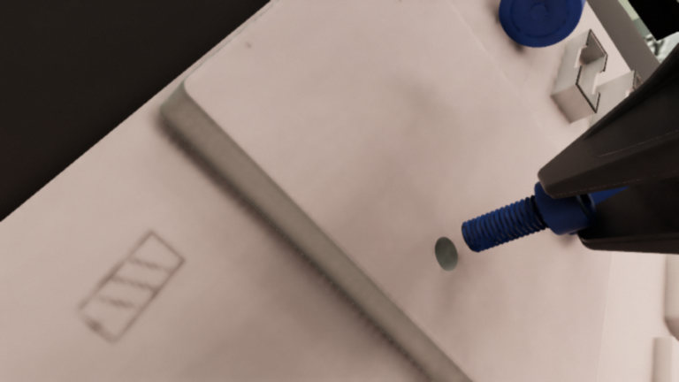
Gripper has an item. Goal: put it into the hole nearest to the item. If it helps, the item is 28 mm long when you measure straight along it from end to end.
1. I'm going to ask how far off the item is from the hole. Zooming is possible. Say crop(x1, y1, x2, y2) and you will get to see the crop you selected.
crop(370, 130, 590, 350)
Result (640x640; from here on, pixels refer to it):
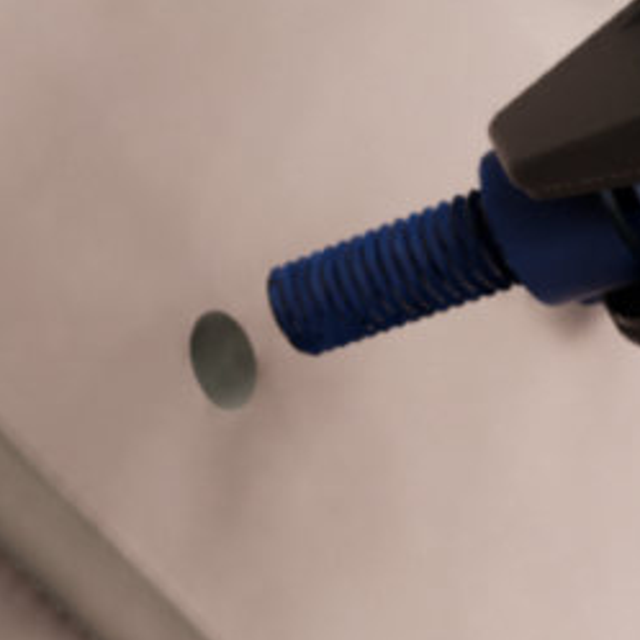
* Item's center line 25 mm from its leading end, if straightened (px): (570, 240)
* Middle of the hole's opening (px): (225, 360)
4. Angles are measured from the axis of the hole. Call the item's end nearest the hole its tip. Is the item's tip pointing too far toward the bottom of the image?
Yes
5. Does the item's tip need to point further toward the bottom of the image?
No
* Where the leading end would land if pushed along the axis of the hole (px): (213, 332)
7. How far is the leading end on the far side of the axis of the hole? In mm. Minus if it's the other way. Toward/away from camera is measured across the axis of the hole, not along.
-0.6
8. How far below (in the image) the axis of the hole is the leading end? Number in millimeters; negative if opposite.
-2.6
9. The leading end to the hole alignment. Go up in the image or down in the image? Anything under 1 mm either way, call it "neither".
Down
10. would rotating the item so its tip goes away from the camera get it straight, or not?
yes
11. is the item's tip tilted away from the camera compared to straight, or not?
no
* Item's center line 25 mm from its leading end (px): (580, 209)
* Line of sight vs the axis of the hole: 52°
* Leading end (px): (292, 312)
